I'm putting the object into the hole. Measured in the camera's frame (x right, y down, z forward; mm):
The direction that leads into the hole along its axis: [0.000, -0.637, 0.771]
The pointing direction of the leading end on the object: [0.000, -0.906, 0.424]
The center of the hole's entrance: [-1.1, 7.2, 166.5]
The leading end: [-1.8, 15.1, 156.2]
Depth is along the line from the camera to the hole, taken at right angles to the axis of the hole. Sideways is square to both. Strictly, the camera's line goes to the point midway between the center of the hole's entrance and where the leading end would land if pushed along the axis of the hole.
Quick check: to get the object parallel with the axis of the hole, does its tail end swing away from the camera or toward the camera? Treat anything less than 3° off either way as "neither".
toward
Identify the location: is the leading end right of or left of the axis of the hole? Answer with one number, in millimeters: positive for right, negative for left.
-0.7
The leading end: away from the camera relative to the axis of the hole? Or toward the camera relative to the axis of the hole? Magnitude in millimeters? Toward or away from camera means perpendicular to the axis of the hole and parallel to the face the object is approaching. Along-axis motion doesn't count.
toward, 0.5 mm
